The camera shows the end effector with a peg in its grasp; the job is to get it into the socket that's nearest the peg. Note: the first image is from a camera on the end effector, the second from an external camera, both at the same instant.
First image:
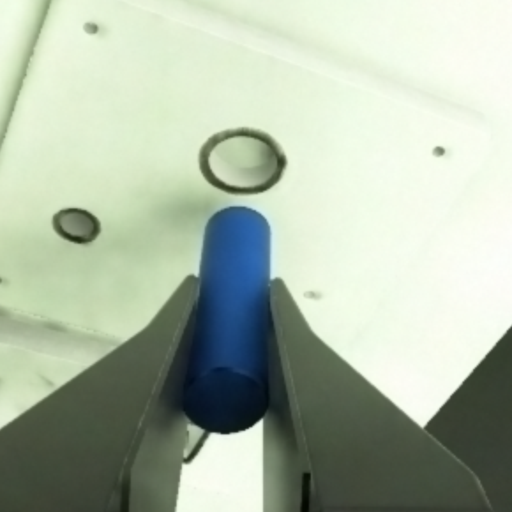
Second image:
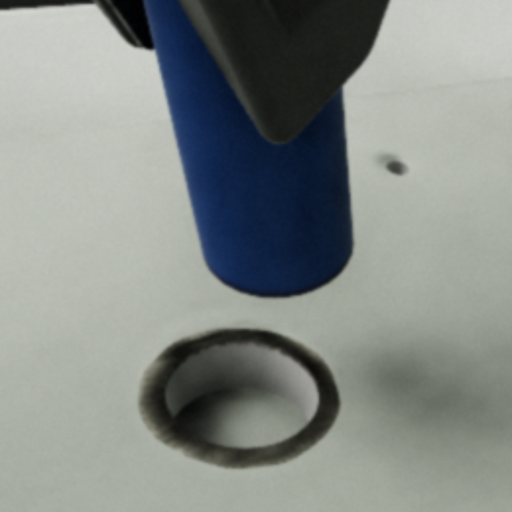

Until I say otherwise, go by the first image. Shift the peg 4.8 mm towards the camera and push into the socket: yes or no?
No. Tilt the peg's rear end 10.1° away from the camera, pivoting on its leading end. Then make that move, and push it straight in.

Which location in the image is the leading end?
(237, 233)

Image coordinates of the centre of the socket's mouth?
(242, 163)

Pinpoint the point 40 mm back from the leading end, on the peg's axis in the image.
(228, 363)

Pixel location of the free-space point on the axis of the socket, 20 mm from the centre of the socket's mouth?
(237, 221)

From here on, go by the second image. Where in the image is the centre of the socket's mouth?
(243, 392)

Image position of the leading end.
(279, 246)

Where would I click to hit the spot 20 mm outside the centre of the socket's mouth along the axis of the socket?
(244, 255)

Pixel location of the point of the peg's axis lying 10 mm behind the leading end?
(267, 172)

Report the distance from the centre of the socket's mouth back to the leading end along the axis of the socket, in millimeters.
18.9 mm

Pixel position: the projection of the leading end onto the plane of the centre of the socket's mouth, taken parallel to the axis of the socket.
(274, 373)

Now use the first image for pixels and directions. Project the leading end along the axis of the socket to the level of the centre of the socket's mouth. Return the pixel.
(242, 177)
